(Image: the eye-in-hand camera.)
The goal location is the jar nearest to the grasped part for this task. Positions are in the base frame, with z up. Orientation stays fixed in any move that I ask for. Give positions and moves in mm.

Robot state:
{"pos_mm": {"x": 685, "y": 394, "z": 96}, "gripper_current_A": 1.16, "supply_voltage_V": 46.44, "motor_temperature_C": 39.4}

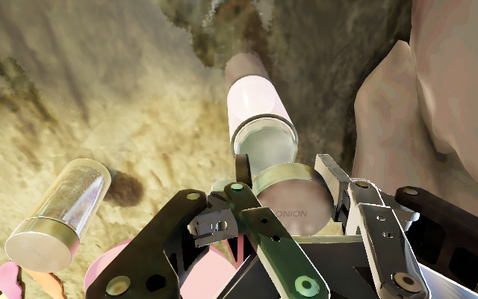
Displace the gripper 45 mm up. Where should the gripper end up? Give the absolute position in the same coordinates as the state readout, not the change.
{"x": 685, "y": 394, "z": 141}
